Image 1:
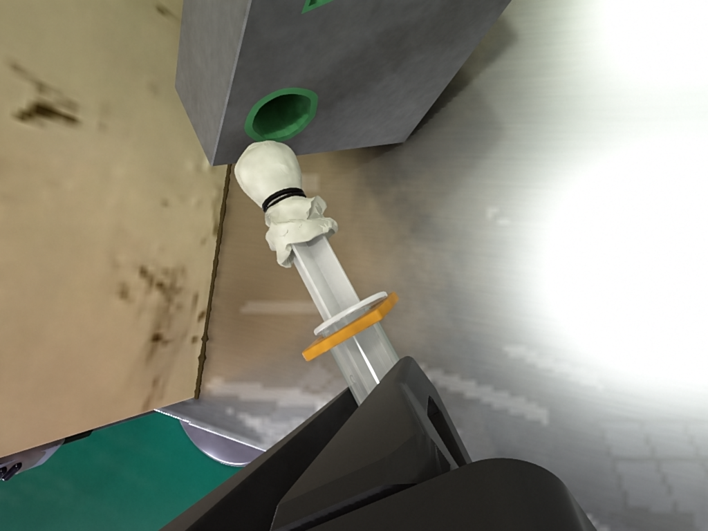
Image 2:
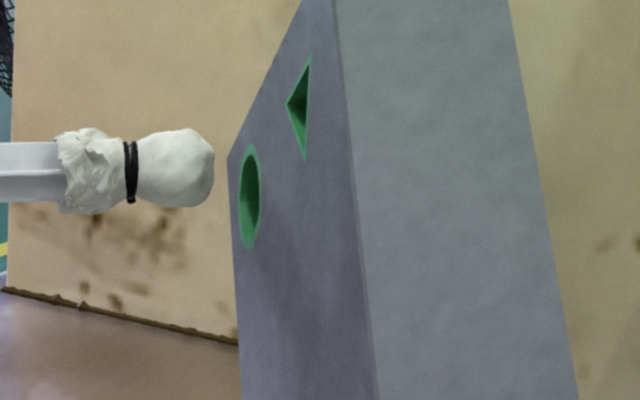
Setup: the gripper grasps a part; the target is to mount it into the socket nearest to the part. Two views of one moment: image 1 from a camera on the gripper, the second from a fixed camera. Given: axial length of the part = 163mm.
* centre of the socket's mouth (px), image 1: (282, 117)
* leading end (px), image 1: (258, 150)
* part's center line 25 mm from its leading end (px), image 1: (293, 216)
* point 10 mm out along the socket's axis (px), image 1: (295, 141)
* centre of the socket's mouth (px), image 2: (249, 197)
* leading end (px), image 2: (213, 169)
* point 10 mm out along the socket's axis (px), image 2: (207, 196)
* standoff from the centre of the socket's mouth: 6.8 mm
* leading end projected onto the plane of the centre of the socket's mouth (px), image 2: (241, 170)
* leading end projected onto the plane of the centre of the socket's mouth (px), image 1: (249, 133)
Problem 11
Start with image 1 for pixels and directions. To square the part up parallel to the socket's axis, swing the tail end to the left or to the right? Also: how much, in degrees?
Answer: 1° left
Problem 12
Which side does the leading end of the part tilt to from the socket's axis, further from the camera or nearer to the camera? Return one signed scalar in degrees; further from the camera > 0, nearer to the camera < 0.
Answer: -3
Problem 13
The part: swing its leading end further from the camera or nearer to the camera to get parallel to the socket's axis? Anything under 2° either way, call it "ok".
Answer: further
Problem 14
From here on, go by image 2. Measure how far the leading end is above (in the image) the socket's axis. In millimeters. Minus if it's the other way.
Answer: 6.6
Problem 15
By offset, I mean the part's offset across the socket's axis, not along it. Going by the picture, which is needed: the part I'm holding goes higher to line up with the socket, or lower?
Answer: lower
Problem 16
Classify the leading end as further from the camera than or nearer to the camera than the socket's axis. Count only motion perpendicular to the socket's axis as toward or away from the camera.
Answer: further
